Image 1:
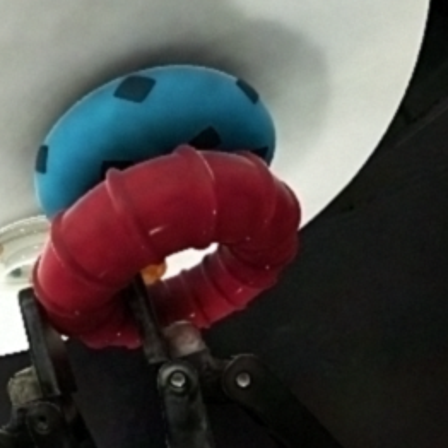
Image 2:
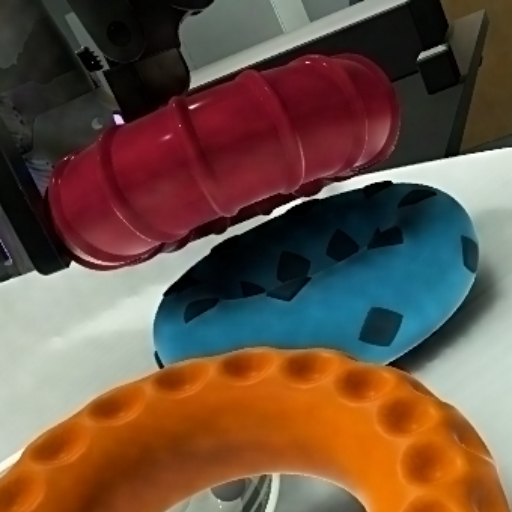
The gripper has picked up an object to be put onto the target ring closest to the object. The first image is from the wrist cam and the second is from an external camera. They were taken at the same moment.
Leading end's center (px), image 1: (161, 237)
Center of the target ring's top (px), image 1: (172, 202)
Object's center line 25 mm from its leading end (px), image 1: (185, 294)
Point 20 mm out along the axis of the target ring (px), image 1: (189, 251)
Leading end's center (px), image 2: (252, 215)
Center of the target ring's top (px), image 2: (295, 239)
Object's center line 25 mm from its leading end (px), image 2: (211, 124)
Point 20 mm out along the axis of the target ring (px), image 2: (264, 171)
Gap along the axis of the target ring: 11 mm
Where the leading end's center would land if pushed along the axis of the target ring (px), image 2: (270, 252)
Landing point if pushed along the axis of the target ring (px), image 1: (152, 211)
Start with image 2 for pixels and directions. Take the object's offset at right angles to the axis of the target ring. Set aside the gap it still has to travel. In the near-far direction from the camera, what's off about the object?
It's too near the camera.
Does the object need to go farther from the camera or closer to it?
Farther from the camera, by 3 mm.
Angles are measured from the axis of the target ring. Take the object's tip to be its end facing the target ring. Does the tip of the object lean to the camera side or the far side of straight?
It leans to the camera side, by 15°.
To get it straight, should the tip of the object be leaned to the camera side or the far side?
Lean it 15° to the far side.
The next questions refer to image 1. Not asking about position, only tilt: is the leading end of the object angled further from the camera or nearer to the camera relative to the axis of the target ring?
Further
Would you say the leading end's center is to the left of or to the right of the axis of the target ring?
Left
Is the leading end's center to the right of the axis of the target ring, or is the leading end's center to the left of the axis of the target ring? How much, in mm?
Left, 8 mm
